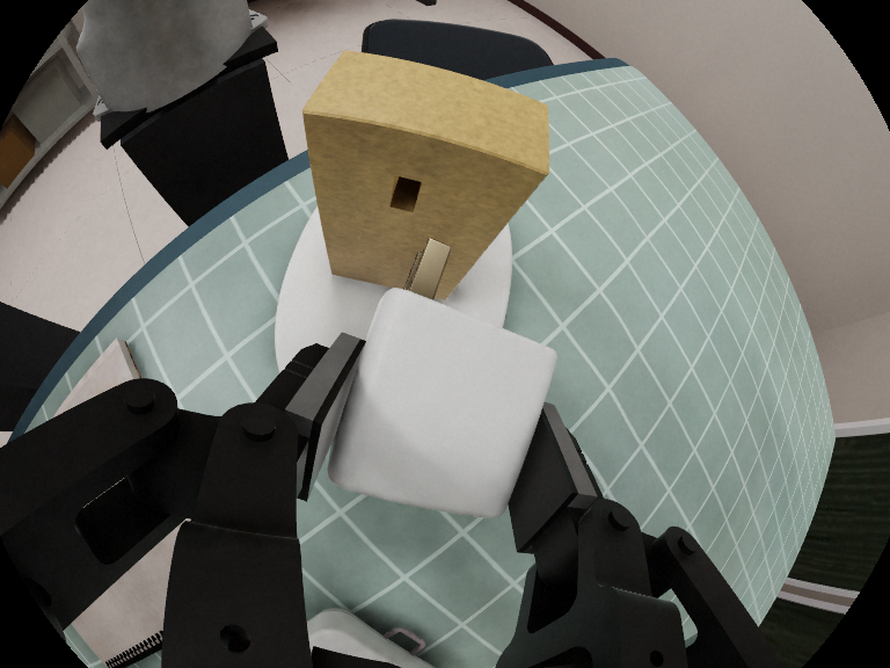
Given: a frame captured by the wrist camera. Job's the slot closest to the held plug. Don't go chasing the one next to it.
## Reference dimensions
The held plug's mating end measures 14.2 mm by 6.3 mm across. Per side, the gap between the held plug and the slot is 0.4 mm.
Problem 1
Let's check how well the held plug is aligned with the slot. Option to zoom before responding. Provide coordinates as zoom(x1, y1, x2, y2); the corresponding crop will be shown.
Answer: zoom(200, 100, 580, 480)
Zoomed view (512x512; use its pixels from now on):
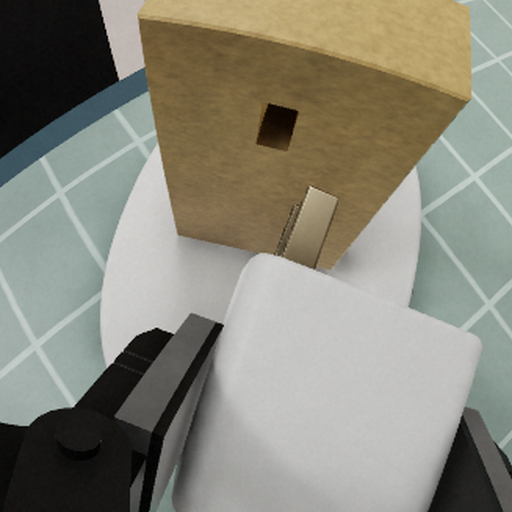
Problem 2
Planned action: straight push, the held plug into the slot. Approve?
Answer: Not yet. Tilt the held plug's rear end 8 degrees to the right and 8 degrees toward the viewer, pivoting on its leading end. Roll it 5 degrees anticlockwise, as seen from its rear end. Move the held plug 0.011 m to the left and 0.002 m toward the viewer. Then guide it straight in.
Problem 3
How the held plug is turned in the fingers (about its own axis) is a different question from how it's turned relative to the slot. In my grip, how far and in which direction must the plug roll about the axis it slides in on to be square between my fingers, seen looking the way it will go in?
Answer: 7° counterclockwise
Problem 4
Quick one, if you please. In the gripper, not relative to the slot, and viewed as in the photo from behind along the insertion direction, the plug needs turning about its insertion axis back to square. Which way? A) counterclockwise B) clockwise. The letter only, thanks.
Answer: A
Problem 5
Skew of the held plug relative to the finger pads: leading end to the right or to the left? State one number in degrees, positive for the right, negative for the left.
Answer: 0
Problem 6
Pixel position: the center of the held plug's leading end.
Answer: (315, 201)
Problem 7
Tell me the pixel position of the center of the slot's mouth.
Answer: (276, 128)
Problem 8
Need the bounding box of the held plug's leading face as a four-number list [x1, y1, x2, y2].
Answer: [292, 183, 341, 216]
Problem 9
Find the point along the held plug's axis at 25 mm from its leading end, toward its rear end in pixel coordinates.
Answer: (271, 323)
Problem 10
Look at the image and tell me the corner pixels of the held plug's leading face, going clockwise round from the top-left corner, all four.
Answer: (309, 183), (341, 197), (320, 216), (292, 204)
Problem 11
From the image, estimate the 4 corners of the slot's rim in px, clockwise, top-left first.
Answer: (262, 102), (299, 110), (287, 151), (255, 144)
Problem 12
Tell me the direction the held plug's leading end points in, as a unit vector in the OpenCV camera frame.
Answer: [0.32, -0.94, 0.12]
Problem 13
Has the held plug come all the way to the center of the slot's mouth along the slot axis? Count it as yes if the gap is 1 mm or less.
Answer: no
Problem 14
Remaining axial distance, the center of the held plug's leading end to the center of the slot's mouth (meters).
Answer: 0.013 m
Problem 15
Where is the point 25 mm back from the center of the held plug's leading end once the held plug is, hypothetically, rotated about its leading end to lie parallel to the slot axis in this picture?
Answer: (290, 326)
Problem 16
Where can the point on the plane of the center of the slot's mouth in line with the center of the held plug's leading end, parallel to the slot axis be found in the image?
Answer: (326, 146)
